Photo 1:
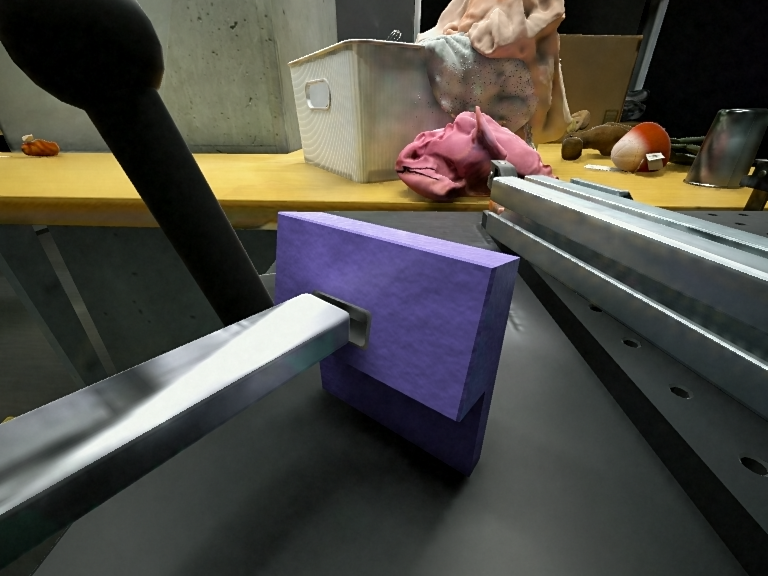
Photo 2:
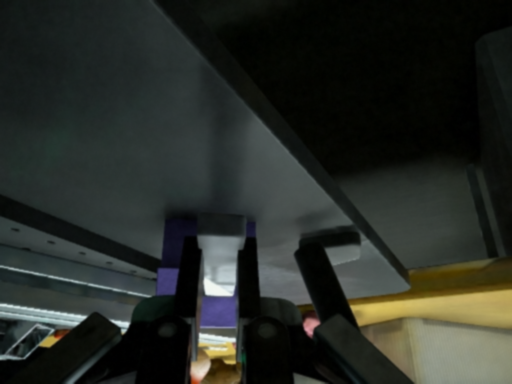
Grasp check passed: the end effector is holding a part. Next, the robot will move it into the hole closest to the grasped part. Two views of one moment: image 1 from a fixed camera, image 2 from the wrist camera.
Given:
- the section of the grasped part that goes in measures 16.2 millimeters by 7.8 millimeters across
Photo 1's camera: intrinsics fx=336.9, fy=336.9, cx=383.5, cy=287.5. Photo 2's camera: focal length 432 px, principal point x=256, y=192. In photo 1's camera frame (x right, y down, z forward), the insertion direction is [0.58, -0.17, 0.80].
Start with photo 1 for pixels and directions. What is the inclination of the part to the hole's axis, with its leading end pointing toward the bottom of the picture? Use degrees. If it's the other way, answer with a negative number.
-7
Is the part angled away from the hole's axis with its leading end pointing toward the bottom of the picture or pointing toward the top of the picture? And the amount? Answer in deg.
7 degrees up
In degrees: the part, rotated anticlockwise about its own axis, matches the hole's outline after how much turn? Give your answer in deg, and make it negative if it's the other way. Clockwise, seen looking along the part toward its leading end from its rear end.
0
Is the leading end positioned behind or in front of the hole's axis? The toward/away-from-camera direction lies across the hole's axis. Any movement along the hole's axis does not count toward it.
behind
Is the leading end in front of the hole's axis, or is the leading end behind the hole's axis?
behind
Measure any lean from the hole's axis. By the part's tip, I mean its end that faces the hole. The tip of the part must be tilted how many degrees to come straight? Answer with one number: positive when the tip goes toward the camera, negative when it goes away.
-4°
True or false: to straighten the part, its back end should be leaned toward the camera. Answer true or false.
true
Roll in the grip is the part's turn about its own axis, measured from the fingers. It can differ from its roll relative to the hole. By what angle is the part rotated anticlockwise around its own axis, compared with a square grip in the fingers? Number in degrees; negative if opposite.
0
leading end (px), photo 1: x=329, y=314
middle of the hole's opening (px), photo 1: x=338, y=318
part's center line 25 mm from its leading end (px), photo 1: x=237, y=363
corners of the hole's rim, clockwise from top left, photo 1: x=315, y=291, x=368, y=313, x=363, y=347, x=312, y=323
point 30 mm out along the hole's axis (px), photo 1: x=220, y=360
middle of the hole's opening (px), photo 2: x=215, y=288
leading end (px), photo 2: x=219, y=289
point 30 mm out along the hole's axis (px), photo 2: x=216, y=287
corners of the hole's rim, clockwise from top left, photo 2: x=201, y=280, x=230, y=280, x=230, y=296, x=200, y=295
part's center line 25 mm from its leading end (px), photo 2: x=220, y=281
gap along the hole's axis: 0.09 cm
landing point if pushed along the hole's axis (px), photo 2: x=219, y=289
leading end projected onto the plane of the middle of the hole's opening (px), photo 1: x=331, y=313
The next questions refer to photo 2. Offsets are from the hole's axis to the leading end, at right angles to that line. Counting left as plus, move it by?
2.4 mm
